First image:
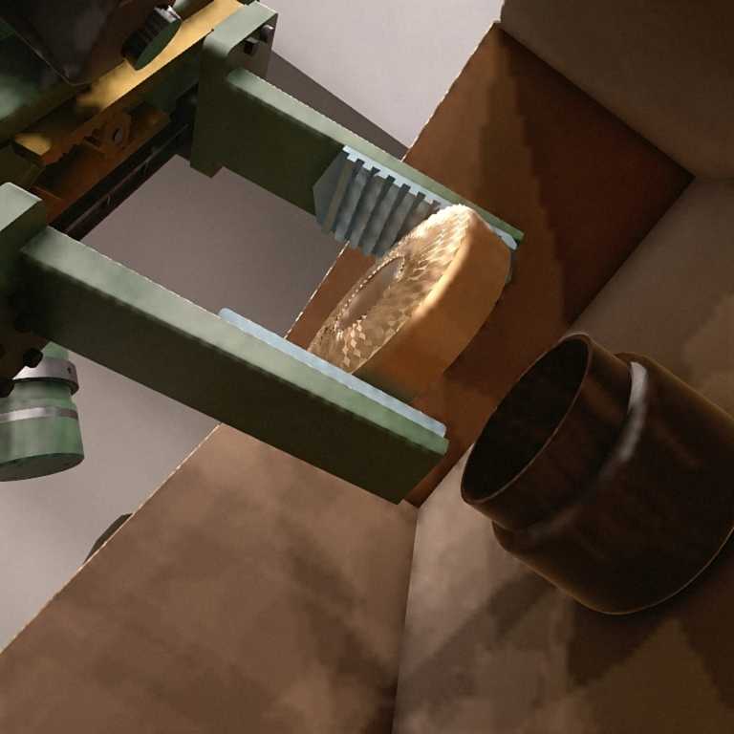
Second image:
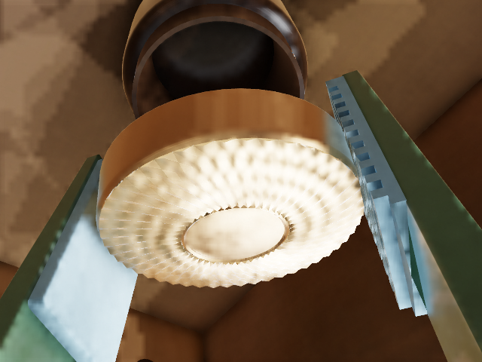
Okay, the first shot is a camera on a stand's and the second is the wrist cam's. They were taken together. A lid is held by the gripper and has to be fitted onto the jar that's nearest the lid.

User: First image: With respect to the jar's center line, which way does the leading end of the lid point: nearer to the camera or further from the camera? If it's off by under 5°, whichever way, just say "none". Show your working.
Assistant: If it were straight, the lid would be seen about 85° from end-on
It's seen about 72° from end-on
Its back end leans 85 - 72 = 13° nearer to the camera, so its leading end points further from the camera
Answer: Further
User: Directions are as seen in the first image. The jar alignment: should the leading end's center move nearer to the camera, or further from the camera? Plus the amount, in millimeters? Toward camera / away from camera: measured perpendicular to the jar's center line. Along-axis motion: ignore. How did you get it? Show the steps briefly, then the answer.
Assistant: The first image: leading end at (414, 334), jar at (521, 417)
The second image: leading end at (229, 183), jar at (219, 103)
Let g be the gap along the axis, d the offset away from the first image's camera, and s the offset downward in the first image
s ≈ -1.5 mm
In the first image it looks 29.1 mm out along the axis: 0.95 g + 0.3 d = 29.1
In the second image it looks 17.6 mm out along the axis: 0.47 g - 0.78 d - 0.42 s = 17.6
Solving: g = 31.5 mm, d = -2.8 mm
Answer: Further, 2.8 mm
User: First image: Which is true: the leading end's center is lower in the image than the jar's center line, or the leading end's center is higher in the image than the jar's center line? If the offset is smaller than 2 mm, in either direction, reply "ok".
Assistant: ok
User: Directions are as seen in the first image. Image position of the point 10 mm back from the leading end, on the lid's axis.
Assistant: (381, 305)
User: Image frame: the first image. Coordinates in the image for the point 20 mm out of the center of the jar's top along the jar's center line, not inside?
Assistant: (450, 367)
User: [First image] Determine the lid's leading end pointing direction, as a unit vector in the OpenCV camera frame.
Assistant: [0.73, 0.62, 0.29]
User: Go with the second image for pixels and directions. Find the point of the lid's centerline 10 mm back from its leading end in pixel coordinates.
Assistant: (233, 221)
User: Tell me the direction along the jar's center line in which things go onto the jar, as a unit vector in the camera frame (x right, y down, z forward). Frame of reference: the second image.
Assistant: [-0.10, -0.60, 0.79]
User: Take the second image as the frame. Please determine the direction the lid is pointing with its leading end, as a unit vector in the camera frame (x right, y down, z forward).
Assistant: [-0.11, -0.79, 0.61]
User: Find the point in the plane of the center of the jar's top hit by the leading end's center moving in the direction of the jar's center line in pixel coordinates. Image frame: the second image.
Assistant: (220, 114)
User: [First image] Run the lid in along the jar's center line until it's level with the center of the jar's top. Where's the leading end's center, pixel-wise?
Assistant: (528, 414)
